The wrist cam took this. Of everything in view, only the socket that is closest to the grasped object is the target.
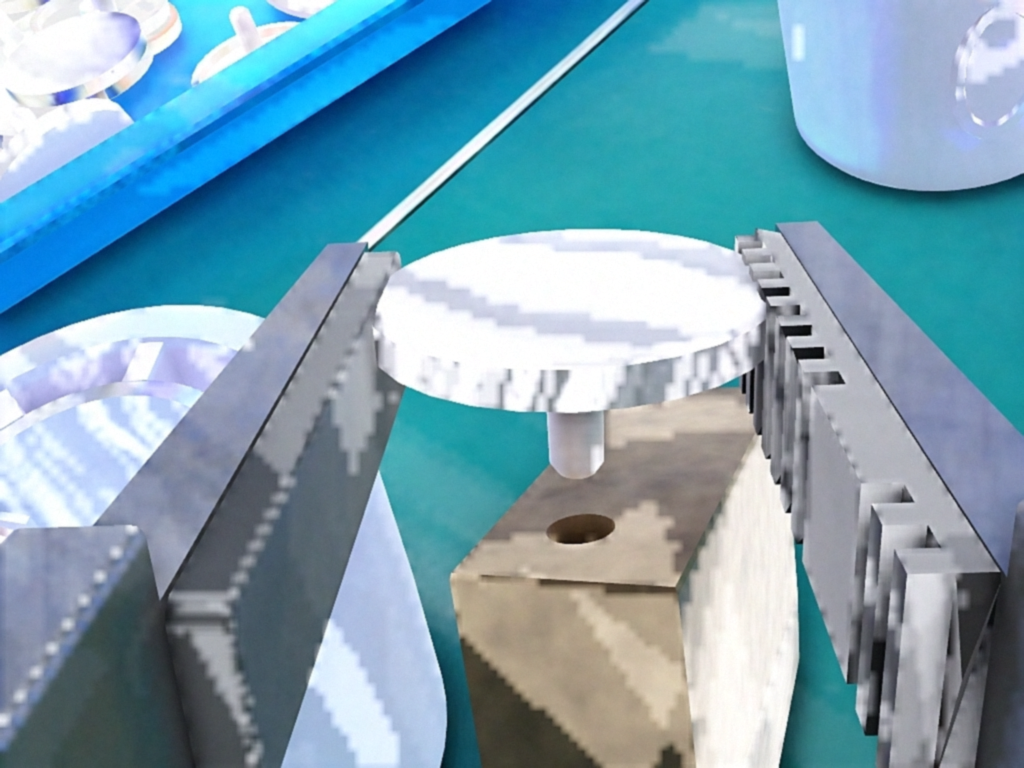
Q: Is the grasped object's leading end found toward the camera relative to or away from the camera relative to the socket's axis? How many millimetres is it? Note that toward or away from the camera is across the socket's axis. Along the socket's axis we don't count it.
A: away, 1.8 mm
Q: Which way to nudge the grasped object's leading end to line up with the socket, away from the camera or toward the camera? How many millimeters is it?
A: toward, 1.8 mm
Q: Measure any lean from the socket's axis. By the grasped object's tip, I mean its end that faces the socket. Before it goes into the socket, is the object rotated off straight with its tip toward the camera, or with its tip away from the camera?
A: It's rotated with its tip away from the camera.
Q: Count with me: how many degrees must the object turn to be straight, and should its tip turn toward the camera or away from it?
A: 7 degrees, toward the camera.
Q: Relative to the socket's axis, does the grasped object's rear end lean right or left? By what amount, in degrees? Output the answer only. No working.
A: right, 5 degrees
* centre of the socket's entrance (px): (580, 528)
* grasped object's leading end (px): (577, 469)
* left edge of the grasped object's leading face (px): (550, 471)
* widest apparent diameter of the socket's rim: 70 px
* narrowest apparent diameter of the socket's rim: 29 px
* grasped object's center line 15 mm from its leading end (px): (571, 303)
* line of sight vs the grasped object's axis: 62 degrees
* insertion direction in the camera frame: [0.14, 0.95, 0.29]
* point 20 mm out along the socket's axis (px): (550, 299)
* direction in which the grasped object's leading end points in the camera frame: [0.06, 0.91, 0.40]
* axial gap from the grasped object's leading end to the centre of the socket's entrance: 4.6 mm
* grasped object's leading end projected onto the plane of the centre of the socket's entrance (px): (583, 519)
